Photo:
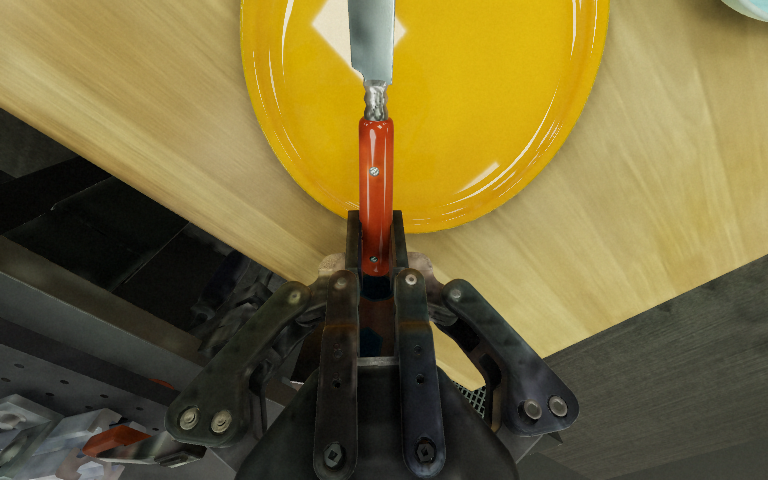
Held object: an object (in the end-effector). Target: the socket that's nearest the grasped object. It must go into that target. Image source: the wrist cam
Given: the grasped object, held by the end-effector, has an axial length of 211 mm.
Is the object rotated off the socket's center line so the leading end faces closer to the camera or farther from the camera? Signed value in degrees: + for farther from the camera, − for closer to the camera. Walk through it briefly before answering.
Leading end at (375, 273)
50 mm back along its center line: (375, 199)
If it were straight, that would be at (374, 210)
The difference has a component of 12.1 px farther from the camera
At about 1.41 px/mm, that's 12.1 / 1.41 = 8.6 mm
Its rear end leans asin(8.6 / 50) = 10° that way, so its leading end points closer to the camera
So: -10
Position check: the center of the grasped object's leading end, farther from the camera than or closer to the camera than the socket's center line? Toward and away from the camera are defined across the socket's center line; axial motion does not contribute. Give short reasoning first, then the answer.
Leading end at (375, 273), socket at (375, 286)
Gap along the axis ≈ 2.6 mm
Pushed straight in, it lands at (375, 275)
Its miss has a component of 11.1 px farther from the camera
Scale that way ≈ 1.43 px/mm
Offset = 11.1 / 1.43 = 7.8 mm
So: farther
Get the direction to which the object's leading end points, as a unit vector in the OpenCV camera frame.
[-0.02, 0.78, 0.62]
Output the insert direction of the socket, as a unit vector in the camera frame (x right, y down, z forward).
[-0.01, 0.67, 0.75]
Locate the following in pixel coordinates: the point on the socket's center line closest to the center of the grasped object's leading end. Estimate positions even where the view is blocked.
(375, 284)
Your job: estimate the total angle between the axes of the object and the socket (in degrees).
10
